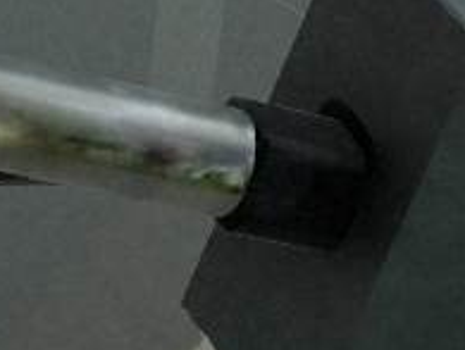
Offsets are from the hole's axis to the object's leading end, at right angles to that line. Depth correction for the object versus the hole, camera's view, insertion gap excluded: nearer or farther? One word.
farther
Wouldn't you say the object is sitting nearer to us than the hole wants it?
Yes
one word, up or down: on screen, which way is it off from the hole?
down
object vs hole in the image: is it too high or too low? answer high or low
low
